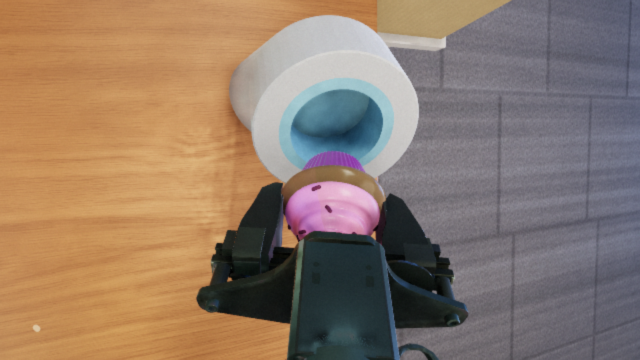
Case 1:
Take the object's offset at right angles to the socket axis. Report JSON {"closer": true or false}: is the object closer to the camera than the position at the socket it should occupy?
{"closer": false}

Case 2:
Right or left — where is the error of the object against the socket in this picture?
Left

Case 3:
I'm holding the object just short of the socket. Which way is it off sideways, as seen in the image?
Left.

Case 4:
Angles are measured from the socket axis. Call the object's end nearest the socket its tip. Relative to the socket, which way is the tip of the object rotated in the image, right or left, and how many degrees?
Right, 12 degrees
